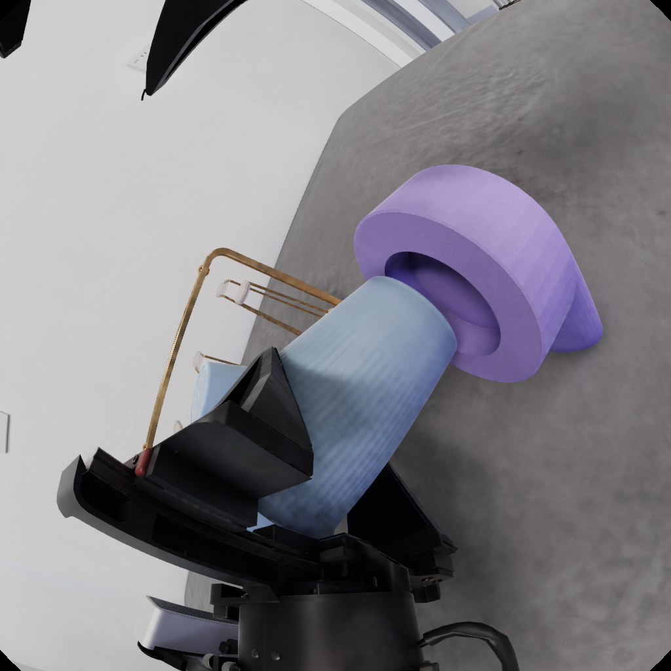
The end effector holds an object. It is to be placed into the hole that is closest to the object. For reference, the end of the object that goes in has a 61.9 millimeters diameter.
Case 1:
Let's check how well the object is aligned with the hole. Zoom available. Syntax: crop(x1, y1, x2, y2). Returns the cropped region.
crop(270, 200, 590, 520)
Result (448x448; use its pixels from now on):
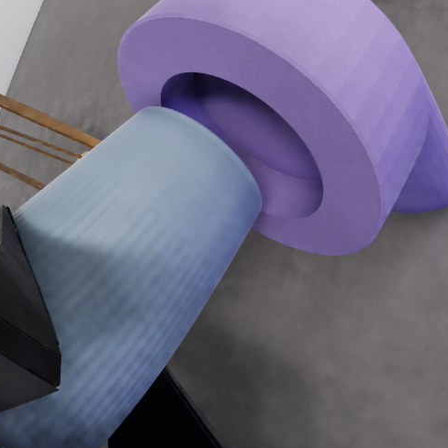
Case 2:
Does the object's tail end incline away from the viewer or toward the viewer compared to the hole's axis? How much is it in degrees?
1.4 degrees away
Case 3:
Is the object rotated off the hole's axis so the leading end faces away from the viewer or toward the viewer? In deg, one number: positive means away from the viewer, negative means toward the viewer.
-1.4
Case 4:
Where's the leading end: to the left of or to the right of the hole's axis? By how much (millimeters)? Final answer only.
8 mm left
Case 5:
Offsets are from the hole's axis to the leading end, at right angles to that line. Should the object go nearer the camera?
Yes
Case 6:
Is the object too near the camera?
No
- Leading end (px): [198, 162]
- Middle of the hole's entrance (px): [237, 151]
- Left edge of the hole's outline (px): [162, 88]
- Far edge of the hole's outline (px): [211, 178]
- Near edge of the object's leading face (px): [219, 135]
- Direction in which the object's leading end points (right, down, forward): [0.67, -0.73, 0.17]
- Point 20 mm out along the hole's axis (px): [199, 196]
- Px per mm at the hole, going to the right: 3.1
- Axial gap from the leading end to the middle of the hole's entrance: 1 mm
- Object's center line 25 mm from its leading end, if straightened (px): [155, 212]
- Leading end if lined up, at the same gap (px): [234, 154]
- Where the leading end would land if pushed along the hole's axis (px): [200, 160]
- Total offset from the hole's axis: 26 mm
